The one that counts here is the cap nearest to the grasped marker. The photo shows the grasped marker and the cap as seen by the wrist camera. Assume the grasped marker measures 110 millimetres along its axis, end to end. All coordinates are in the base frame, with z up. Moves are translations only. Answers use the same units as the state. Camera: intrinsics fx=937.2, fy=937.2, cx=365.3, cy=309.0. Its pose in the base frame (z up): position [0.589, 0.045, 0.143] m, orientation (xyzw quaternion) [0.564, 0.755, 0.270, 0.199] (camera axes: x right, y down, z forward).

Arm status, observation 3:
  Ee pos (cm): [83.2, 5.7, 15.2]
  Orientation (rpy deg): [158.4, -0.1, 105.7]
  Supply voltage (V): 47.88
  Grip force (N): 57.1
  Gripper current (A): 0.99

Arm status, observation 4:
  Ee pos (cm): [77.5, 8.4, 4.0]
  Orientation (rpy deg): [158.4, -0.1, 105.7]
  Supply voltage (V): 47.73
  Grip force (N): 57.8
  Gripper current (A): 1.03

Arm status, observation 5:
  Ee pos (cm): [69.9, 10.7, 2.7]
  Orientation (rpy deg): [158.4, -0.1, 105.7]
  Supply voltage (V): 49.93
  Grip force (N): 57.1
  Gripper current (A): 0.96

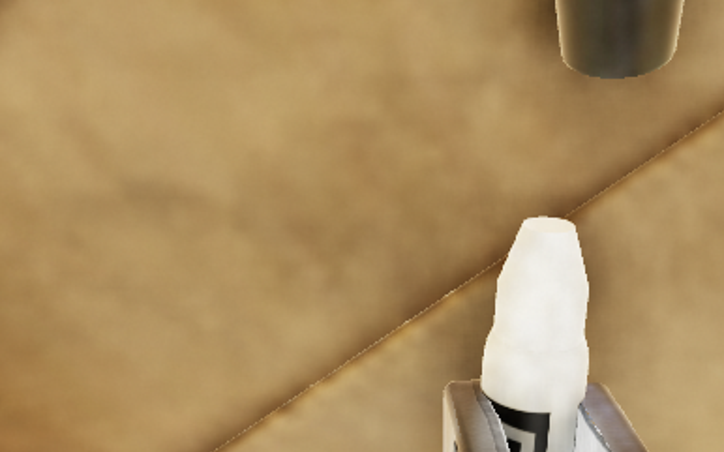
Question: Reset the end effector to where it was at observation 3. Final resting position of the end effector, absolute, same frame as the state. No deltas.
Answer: [83.2, 5.7, 15.2]
